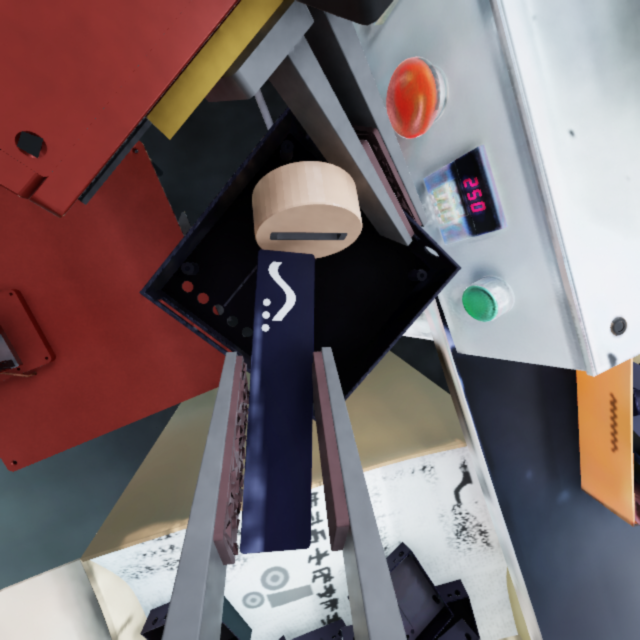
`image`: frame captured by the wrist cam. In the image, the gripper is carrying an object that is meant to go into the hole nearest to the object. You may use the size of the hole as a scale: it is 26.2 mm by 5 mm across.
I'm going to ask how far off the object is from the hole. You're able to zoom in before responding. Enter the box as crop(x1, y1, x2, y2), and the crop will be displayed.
crop(160, 220, 430, 490)
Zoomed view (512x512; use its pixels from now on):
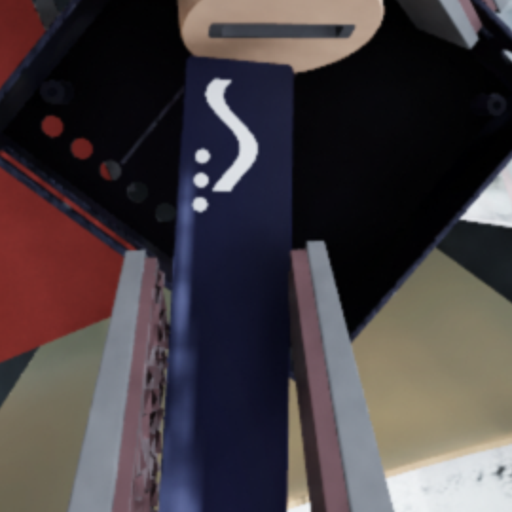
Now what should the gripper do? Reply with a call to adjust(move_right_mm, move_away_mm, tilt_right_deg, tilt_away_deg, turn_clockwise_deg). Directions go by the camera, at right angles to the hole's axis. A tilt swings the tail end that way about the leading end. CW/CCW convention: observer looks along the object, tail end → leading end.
adjust(9.9, -1.9, 7, -1, 2)
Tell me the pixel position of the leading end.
[240, 61]
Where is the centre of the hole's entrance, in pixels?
[283, 30]
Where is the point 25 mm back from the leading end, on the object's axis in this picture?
[236, 173]
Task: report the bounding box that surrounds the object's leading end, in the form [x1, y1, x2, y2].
[185, 54, 293, 67]
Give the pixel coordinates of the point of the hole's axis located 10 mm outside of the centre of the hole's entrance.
[288, 73]
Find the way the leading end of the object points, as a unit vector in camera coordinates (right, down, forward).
[0.01, -0.97, 0.23]
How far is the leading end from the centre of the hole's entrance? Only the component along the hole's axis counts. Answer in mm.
5 mm
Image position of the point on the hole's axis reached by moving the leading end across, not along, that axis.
[286, 52]
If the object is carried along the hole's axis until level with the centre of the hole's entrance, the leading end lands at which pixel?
[238, 40]
